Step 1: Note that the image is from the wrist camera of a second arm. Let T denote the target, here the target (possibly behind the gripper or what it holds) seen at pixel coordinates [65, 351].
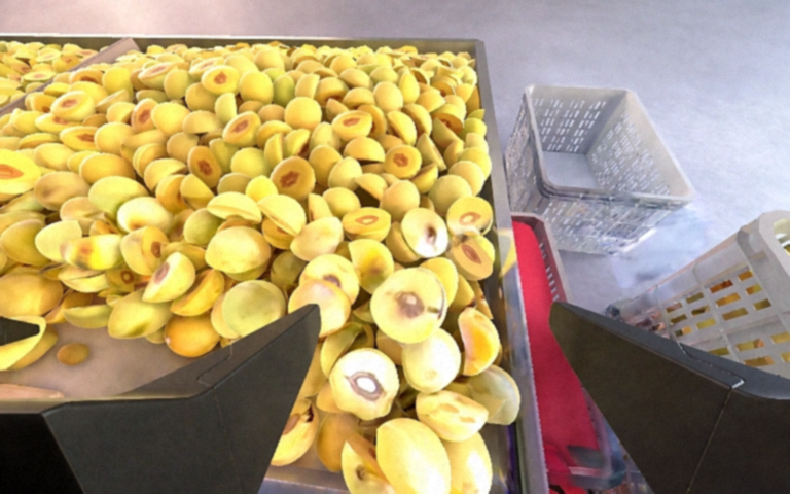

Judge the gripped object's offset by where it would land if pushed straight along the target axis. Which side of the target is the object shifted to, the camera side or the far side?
The camera side, 7.1 mm.
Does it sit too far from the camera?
No.
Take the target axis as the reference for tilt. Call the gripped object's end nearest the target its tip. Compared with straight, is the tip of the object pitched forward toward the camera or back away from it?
The tip is pitched forward toward the camera.
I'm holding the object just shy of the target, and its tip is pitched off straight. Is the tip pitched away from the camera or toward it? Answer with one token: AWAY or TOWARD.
TOWARD
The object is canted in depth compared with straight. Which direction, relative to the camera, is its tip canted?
Toward the camera
